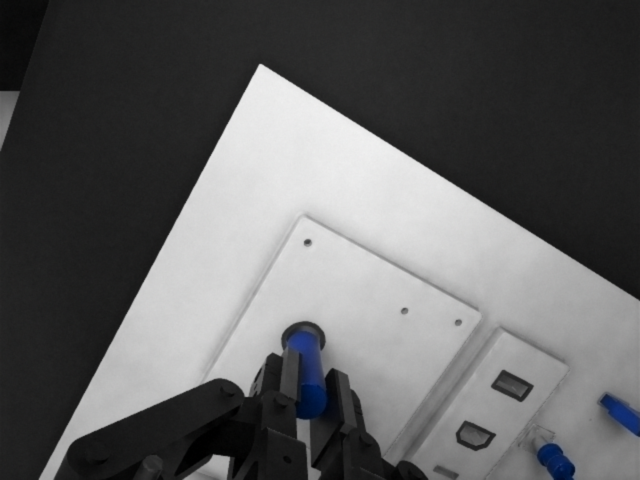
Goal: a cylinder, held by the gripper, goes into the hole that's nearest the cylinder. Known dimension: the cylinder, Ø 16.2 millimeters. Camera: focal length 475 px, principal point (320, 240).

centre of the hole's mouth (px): (303, 341)
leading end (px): (303, 346)
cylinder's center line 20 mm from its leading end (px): (304, 365)
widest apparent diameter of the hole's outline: 35 px
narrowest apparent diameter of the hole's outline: 30 px
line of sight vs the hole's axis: 30 deg
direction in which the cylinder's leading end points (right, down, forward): [-0.07, -0.23, 0.97]
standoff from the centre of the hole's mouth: 4.0 mm
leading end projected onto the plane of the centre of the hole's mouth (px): (302, 342)
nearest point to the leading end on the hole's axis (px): (303, 345)
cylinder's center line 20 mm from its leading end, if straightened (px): (307, 368)

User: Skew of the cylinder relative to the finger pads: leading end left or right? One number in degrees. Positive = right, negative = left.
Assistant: -1

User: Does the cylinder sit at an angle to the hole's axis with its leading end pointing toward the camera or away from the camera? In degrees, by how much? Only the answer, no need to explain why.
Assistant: 5 deg away

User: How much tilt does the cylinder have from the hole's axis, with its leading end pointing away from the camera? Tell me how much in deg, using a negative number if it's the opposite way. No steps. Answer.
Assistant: 5
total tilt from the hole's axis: 6 deg
